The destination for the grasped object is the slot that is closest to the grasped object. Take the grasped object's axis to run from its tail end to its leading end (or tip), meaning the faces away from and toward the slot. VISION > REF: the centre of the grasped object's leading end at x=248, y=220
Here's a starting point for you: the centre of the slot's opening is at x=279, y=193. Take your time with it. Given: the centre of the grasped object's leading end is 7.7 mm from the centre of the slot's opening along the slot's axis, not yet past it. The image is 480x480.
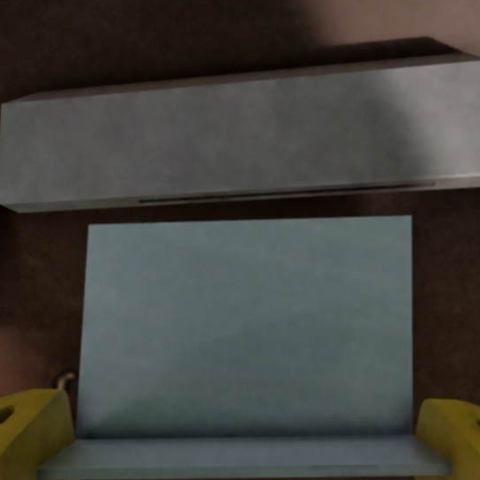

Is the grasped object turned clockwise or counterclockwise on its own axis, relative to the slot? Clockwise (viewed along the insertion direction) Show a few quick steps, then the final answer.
Across its leading end, its midline runs from x=89, y=225 to x=410, y=216
Matched to the slot, that would run from x=96, y=228 to x=415, y=212
So it's rolled about 8° clockwise
Answer: Clockwise
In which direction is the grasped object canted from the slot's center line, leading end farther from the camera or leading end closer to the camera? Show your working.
If it were straight, the grasped object would be seen about 78° from end-on
It's seen about 81° from end-on
Its tail end leans 81 - 78 = 3° farther from the camera, so its leading end points closer to the camera
Answer: Closer
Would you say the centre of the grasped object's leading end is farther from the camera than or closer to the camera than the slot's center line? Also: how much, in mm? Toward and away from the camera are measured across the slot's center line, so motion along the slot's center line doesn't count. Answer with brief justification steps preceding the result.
Leading end at x=248, y=220, slot at x=279, y=193
Gap along the axis ≈ 7.7 mm
Pushed straight in, it lands at x=247, y=178
Its miss has a component of 16.3 px closer to the camera
Scale that way ≈ 1.47 px/mm
Offset = 16.3 / 1.47 = 11.1 mm
Answer: Closer, 11.1 mm
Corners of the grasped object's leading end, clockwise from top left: x=88, y=224, x=411, y=215, x=409, y=216, x=90, y=225
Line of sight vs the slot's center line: 75 degrees
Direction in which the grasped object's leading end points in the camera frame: [-0.02, -0.99, 0.13]
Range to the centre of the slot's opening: 11.6 cm
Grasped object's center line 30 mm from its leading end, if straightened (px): x=252, y=399
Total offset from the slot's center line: 12.6 mm
